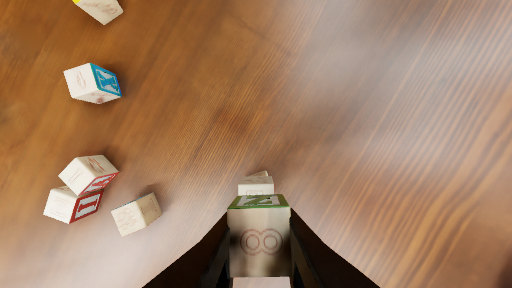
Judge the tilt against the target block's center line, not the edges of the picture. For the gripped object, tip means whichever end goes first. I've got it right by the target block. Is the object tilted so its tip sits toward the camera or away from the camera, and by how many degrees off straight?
Tip away from the camera, 8°

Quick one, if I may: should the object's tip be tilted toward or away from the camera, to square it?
Toward

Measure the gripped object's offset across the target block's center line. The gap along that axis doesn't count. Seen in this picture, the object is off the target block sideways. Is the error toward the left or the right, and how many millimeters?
Toward the right, 3.7 mm

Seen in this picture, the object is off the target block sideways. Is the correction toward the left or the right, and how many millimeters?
Toward the left, 3.7 mm

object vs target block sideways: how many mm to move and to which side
3.7 mm, left
